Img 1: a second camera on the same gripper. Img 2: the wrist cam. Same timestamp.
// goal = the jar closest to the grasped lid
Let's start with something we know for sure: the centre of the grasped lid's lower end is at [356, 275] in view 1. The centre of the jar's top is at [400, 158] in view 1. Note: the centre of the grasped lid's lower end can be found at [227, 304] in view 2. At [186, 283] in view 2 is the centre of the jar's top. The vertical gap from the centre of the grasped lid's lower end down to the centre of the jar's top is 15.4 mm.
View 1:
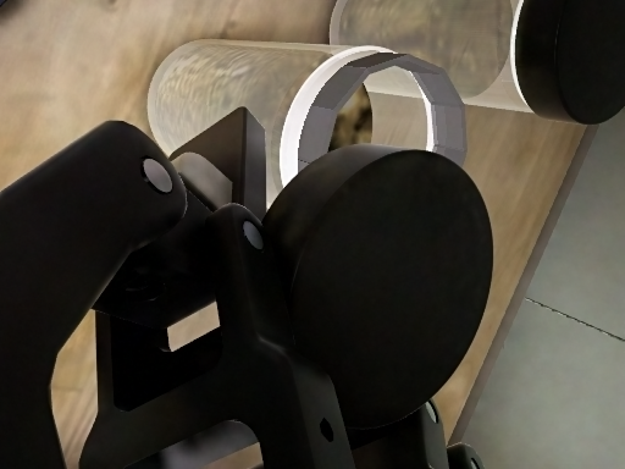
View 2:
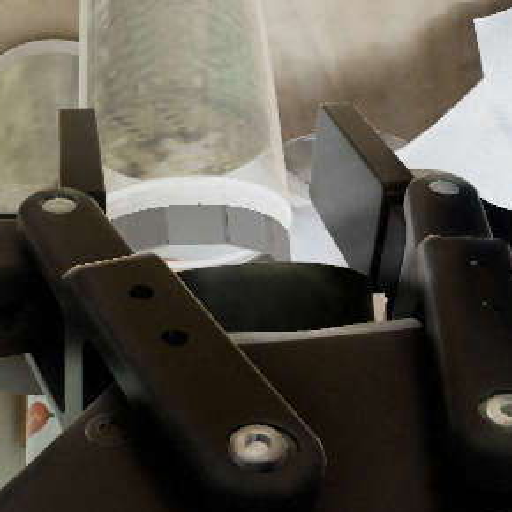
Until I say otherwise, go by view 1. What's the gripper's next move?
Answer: Tilt the grasped lid's tail end 5° down in the image, pivoting on its leading end. Move the grasped lid 25.9 mm up in the image and 14.1 mm away from the camera. Then guide it straight on.

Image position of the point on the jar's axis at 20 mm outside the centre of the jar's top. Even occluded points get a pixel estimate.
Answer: [468, 176]

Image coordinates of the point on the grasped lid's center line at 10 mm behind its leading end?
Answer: [392, 289]

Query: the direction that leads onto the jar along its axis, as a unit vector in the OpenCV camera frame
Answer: [-0.55, -0.28, 0.79]

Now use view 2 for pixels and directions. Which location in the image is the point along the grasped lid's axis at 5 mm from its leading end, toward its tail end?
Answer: [230, 332]

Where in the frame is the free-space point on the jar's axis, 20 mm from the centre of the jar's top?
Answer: [192, 374]

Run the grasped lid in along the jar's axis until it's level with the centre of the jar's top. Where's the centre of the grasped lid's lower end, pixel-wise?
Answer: [221, 225]

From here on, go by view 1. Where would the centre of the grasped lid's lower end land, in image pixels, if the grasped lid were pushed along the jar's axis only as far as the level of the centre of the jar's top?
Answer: [312, 251]

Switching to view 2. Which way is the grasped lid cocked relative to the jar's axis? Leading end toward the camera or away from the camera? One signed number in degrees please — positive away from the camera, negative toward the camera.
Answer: -5

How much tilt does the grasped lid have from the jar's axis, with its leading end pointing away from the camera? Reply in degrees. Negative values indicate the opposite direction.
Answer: -5
